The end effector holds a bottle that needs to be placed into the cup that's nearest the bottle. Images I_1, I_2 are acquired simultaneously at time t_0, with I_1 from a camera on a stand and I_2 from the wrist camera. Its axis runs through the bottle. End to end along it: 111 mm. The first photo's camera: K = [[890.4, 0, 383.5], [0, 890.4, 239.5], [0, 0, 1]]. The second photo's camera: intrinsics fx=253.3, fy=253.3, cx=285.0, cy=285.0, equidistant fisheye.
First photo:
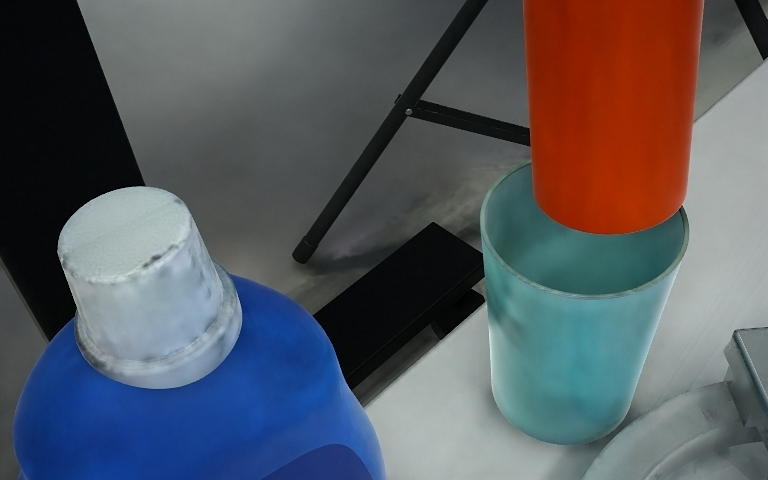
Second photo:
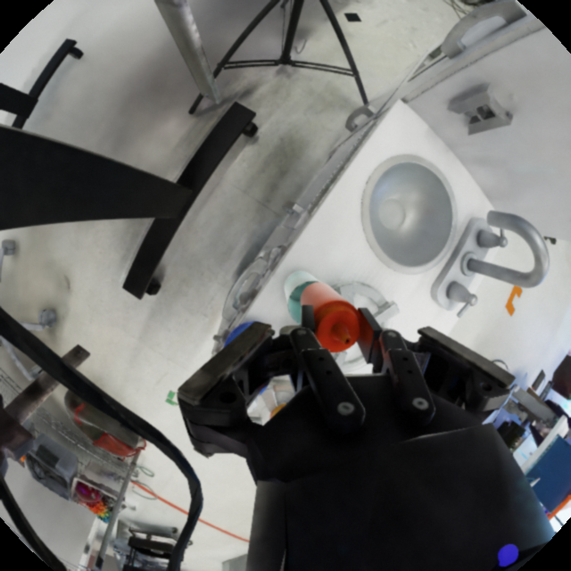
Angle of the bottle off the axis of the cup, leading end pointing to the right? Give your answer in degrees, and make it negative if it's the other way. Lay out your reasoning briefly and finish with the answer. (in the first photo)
Leading end at (608, 189)
30 mm back along its center line: (610, 73)
If it were straight, that would be at (625, 82)
The difference has a component of 15.7 px to the left
At about 4.99 px/mm, that's 15.7 / 4.99 = 3.1 mm
Its tail end leans asin(3.1 / 30) = 6° that way, so its leading end points to the right
=> 6
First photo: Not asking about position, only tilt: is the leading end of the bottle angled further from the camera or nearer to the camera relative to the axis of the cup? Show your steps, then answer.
Leading end at (608, 189)
30 mm back along its center line: (610, 73)
If it were straight, that would be at (625, 82)
The difference has a component of 8.5 px further from the camera
At about 2.9 px/mm, that's 8.5 / 2.9 = 2.9 mm
Its tail end leans asin(2.9 / 30) = 6° that way, so its leading end points nearer to the camera
=> nearer
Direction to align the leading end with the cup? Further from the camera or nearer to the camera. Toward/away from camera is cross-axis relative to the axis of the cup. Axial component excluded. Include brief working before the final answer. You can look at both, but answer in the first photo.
The first photo: leading end at (608, 189), cup at (582, 219)
The second photo: leading end at (318, 299), cup at (311, 304)
Let g be the gap along the axis, d the offset away from the first photo's camera, and s the offset to the right in the first photo
s ≈ 4.7 mm
In the first photo it looks 7.4 mm out along the axis: 0.71 g + 0.7 d - 0.01 s = 7.4
In the second photo it looks -0.4 mm out along the axis: 0.39 g - 0.74 d + 0.55 s = -0.4
Solving: g = 4.3 mm, d = 6.3 mm
=> nearer
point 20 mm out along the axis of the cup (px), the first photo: (591, 152)
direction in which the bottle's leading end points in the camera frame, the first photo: [0.14, 0.77, 0.63]
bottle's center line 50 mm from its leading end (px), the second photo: (327, 313)
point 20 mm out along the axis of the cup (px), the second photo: (316, 311)
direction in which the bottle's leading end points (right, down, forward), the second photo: [-0.02, -0.16, 0.99]
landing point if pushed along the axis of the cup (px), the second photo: (317, 298)
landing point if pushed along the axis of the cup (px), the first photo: (606, 203)
